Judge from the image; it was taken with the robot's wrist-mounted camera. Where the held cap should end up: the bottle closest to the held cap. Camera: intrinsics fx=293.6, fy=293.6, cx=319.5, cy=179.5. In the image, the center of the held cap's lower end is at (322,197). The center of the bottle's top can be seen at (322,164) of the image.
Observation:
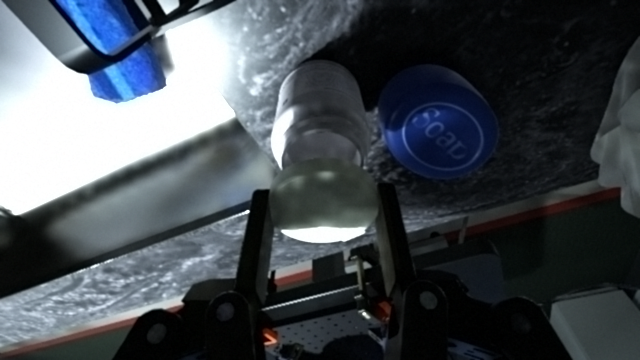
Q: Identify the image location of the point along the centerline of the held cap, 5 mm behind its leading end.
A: (323,207)

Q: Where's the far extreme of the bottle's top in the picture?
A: (323,194)

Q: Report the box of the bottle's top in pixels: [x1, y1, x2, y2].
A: [280, 128, 364, 194]

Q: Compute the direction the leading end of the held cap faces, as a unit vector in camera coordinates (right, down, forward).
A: [-0.03, -0.72, 0.69]

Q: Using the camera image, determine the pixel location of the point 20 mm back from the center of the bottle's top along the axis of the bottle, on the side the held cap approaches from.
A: (323,196)

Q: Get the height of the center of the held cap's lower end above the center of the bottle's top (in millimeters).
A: 19 mm

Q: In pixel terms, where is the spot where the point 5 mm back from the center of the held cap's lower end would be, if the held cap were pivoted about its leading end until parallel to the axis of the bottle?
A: (323,206)

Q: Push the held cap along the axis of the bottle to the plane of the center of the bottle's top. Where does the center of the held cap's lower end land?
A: (322,167)

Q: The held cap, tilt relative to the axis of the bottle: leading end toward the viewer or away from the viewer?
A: Toward

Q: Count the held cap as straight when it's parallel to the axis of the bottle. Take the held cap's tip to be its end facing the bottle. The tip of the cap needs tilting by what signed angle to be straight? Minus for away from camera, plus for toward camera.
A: -4.2°

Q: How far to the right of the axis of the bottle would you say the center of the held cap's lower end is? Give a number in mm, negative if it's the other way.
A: 0
